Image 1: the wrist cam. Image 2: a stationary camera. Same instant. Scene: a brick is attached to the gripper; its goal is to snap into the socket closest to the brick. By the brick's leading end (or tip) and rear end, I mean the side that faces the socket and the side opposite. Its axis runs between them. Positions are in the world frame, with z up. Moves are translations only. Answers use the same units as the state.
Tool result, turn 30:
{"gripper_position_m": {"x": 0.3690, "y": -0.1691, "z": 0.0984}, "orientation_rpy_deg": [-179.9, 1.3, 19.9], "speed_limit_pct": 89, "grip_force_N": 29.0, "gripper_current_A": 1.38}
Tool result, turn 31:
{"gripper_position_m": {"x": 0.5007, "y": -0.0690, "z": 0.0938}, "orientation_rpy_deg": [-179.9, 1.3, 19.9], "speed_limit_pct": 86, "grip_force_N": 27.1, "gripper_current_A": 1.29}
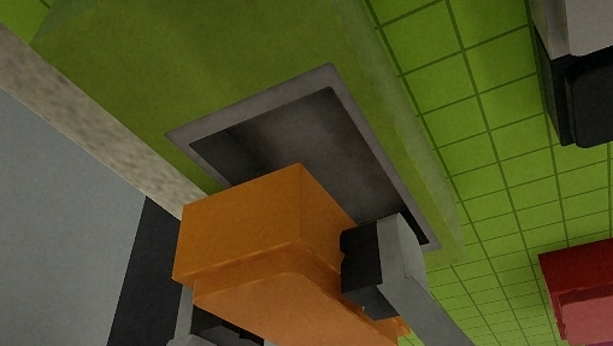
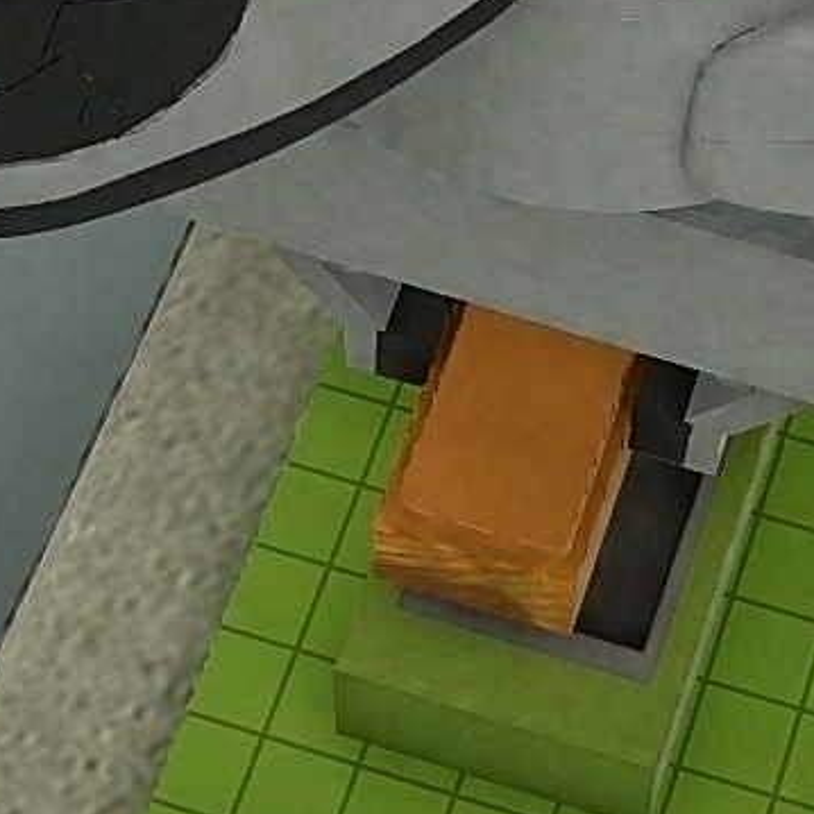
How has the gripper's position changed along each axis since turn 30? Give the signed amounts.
{"x": 0.1317, "y": 0.1001, "z": -0.0046}
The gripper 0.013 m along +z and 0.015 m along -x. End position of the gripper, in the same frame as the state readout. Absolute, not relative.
{"x": 0.4857, "y": -0.0690, "z": 0.1068}
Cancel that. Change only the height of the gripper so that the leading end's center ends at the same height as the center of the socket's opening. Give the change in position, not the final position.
{"x": 0.0000, "y": 0.0000, "z": -0.0076}
